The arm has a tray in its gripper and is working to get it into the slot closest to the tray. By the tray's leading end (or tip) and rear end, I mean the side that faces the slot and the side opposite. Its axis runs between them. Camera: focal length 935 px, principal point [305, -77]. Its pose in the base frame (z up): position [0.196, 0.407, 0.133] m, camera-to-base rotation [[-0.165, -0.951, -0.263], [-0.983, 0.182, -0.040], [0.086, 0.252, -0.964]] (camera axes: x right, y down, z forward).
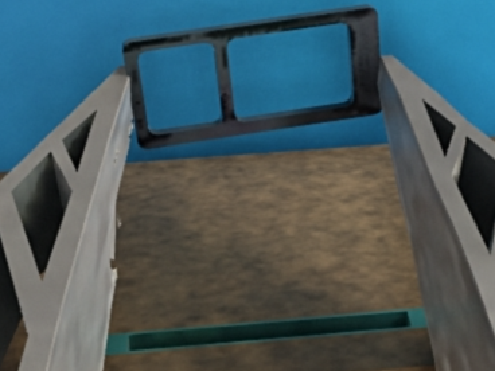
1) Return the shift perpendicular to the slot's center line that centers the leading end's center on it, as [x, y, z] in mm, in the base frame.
[0.1, 0.6, 13.1]
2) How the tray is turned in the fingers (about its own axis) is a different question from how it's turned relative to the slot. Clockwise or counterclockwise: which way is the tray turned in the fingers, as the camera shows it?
counterclockwise
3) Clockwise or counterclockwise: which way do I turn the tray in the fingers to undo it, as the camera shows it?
clockwise
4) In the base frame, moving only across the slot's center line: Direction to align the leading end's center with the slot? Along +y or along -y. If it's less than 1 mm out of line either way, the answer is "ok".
ok
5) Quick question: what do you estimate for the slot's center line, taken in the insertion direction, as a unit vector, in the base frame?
[-0.99, 0.13, 0.00]
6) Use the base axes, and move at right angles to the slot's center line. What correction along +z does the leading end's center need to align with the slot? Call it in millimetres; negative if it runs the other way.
+13
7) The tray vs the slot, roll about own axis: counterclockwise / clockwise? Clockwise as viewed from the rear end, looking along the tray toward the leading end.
counterclockwise
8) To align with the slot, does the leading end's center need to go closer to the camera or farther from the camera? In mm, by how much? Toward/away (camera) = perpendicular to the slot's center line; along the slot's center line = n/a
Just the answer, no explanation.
closer, 13 mm
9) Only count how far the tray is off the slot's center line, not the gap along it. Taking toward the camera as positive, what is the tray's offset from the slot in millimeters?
-13 mm
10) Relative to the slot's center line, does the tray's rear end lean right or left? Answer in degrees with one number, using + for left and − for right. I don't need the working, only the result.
0
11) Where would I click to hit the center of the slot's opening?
[270, 330]
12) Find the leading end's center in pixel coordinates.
[262, 129]
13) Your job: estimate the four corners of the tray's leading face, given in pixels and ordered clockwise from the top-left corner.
[137, 145], [379, 109], [382, 113], [138, 150]
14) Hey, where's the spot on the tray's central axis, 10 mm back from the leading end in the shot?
[258, 53]
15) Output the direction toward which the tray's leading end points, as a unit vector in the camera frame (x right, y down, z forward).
[0.04, 0.96, 0.27]
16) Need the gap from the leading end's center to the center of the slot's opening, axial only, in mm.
19 mm
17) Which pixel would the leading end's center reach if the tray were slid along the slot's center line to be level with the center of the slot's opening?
[269, 261]
